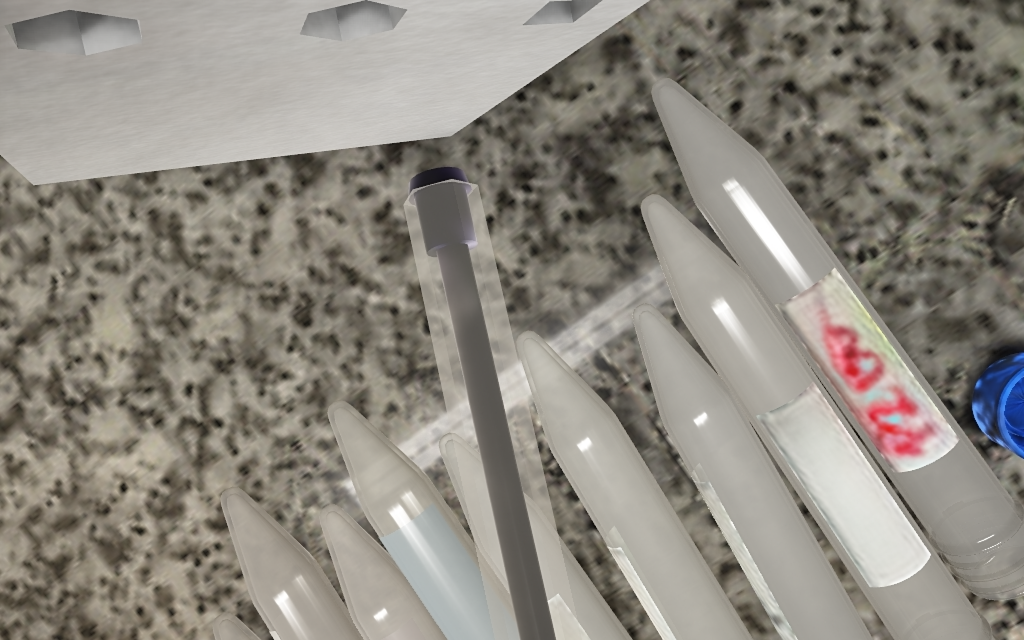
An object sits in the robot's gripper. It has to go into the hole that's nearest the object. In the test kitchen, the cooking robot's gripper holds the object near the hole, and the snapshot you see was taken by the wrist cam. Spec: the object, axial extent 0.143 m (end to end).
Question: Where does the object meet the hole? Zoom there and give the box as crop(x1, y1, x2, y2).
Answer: crop(240, 0, 760, 520)
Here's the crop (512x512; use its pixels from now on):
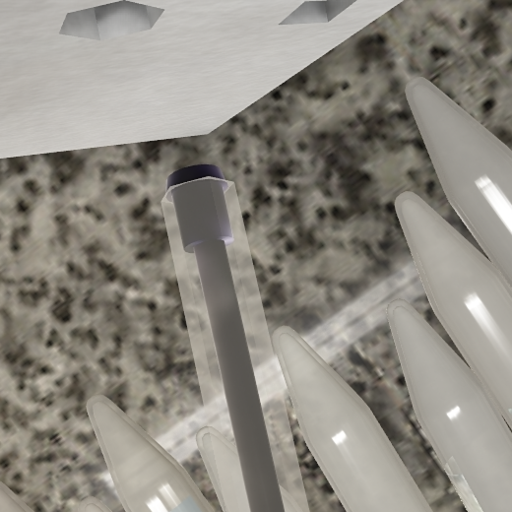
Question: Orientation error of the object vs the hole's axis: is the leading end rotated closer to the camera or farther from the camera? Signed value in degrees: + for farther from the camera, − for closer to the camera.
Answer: 14
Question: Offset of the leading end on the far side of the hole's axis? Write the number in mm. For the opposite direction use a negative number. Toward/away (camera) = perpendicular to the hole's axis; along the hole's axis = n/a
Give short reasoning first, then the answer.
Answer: Leading end at (193, 174), hole at (111, 21)
Gap along the axis ≈ 17.2 mm
Pushed straight in, it lands at (160, 11)
Its miss has a component of 2.0 px closer to the camera
Scale that way ≈ 3.39 px/mm
Offset = 2.0 / 3.39 = 0.6 mm
=> -0.6
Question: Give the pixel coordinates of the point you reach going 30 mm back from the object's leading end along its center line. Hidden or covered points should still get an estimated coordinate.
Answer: (254, 452)
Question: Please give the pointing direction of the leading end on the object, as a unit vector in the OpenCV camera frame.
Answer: [-0.22, -0.96, 0.16]
